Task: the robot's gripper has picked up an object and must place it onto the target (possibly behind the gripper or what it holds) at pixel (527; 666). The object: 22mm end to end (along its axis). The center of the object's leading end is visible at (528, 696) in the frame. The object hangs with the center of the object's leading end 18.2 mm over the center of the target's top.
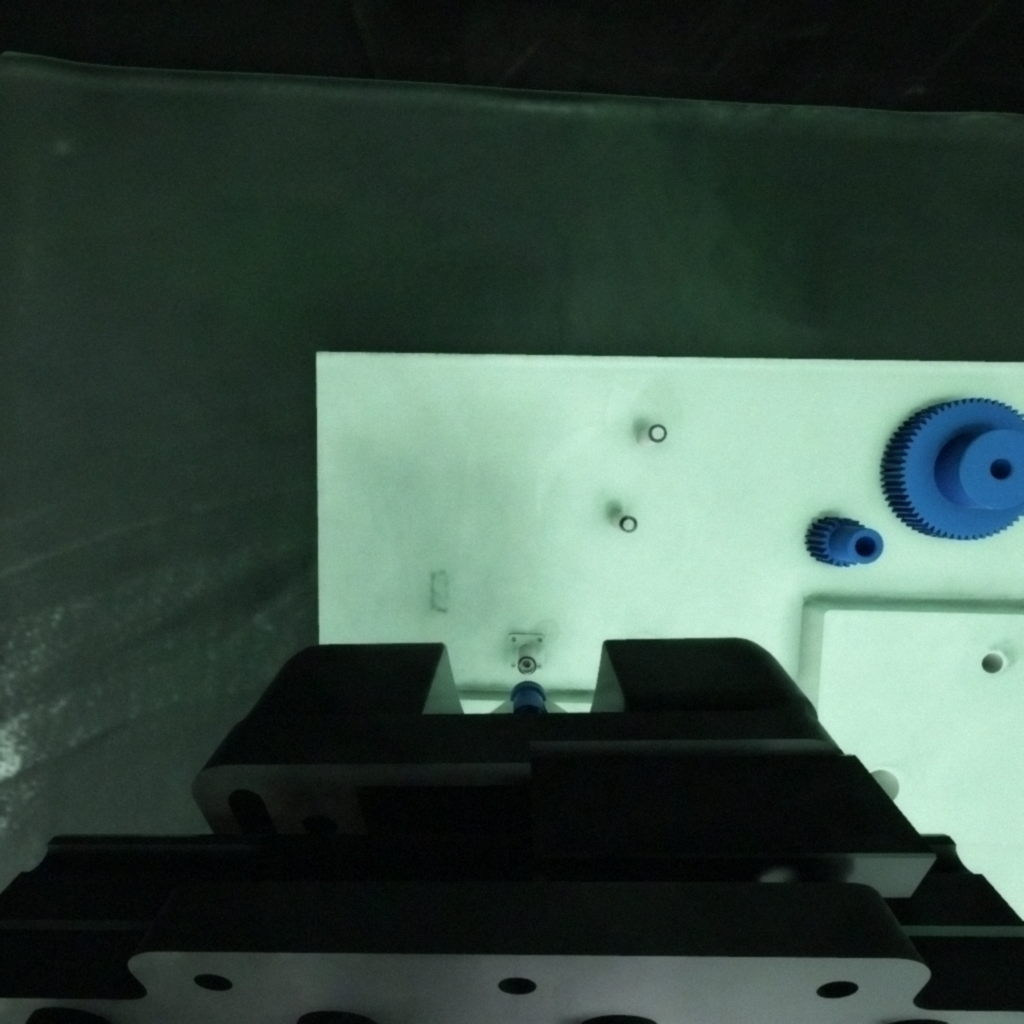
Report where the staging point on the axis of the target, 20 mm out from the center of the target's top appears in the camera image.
(528, 689)
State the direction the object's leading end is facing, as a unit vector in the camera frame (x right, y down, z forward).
[0.03, -0.15, 0.99]
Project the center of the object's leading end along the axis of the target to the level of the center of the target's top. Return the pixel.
(527, 675)
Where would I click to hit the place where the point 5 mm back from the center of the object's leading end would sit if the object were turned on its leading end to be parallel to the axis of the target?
(528, 703)
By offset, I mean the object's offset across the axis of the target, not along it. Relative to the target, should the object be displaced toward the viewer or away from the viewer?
Toward the viewer
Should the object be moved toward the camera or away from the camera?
toward the camera
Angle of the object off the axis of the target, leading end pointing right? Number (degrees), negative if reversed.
0.8
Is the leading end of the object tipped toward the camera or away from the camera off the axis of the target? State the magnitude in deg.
Toward, 5.0°
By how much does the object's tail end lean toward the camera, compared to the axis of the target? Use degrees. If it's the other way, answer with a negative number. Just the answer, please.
-5.0
